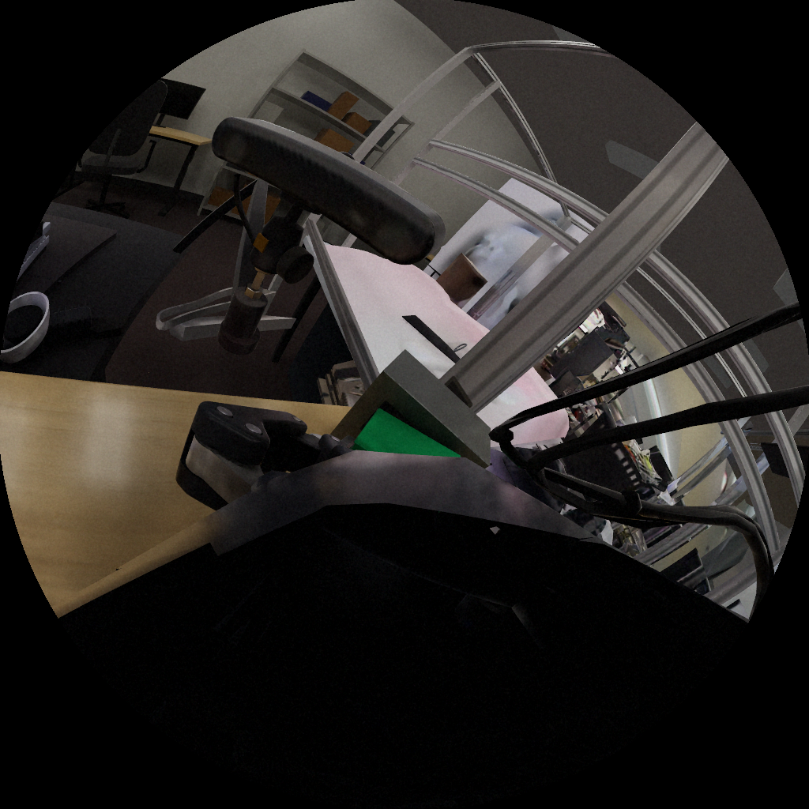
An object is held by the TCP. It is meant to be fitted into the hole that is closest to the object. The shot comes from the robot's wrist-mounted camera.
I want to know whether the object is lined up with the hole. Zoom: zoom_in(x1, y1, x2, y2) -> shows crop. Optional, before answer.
zoom_in(330, 380, 520, 570)
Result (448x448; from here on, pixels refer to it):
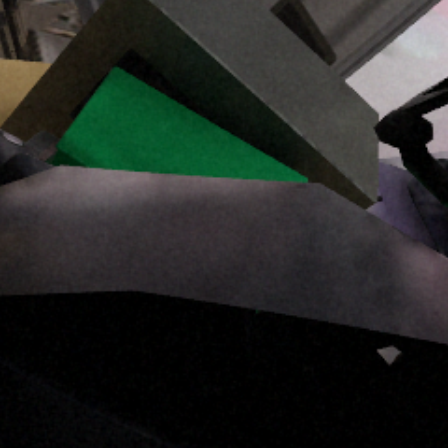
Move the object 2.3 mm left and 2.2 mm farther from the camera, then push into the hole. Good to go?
Not yet. Swing the object's tail end 4° closer to the camera, pivoting on its leading end. Roll it 12° clockwise, as seen from its tail end. Then make that move, and push it straight in.
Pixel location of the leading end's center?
[189, 158]
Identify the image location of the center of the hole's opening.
[181, 155]
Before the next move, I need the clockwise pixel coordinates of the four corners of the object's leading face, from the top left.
[114, 64], [309, 178], [254, 239], [77, 136]
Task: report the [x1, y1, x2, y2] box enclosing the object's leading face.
[77, 64, 309, 239]
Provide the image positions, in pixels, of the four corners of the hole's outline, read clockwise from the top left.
[130, 47], [299, 194], [225, 247], [68, 115]
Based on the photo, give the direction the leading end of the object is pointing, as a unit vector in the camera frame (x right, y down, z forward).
[0.29, -0.49, 0.82]
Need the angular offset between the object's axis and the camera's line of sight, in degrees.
42°
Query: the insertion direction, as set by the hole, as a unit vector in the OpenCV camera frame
[0.26, -0.43, 0.86]
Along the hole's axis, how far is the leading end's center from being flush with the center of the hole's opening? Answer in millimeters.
2.5 mm
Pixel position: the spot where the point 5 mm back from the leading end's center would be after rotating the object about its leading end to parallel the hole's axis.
[184, 167]
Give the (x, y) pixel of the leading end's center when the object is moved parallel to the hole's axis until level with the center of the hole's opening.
[191, 153]
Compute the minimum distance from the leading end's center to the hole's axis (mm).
3.1 mm
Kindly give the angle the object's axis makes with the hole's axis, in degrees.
4°
